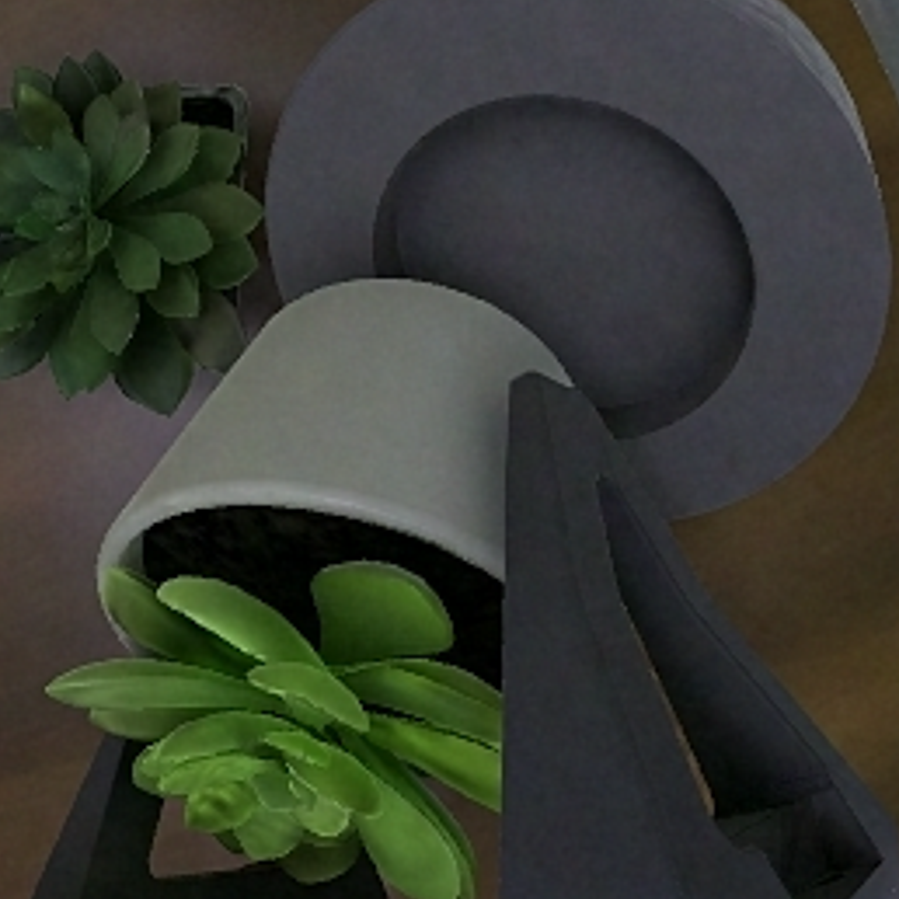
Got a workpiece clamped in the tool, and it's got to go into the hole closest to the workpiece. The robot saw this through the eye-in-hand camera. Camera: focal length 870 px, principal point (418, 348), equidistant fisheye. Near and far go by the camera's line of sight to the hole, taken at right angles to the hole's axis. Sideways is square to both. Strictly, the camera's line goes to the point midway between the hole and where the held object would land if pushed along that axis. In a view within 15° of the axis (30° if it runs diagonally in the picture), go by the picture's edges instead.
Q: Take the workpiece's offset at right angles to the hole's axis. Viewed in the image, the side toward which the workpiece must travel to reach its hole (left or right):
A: Right

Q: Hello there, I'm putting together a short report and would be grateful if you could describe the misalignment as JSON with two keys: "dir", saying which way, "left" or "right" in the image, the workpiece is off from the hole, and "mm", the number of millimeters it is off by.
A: {"dir": "left", "mm": 11}

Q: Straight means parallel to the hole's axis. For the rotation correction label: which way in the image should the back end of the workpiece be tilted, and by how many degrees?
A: Left, 10°

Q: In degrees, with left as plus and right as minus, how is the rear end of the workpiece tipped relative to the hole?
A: -10°

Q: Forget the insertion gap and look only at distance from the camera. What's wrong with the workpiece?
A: Too far from the camera.

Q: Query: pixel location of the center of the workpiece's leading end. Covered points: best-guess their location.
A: (410, 417)

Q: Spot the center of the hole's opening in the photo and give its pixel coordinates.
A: (555, 286)

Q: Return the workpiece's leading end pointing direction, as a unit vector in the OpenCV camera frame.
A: [0.19, -0.61, 0.77]

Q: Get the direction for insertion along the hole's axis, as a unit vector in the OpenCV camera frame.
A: [0.36, -0.54, 0.76]

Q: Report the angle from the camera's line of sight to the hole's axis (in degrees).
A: 33

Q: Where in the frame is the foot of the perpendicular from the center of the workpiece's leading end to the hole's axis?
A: (543, 312)

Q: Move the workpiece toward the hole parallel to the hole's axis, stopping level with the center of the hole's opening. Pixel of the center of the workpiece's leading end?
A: (426, 391)
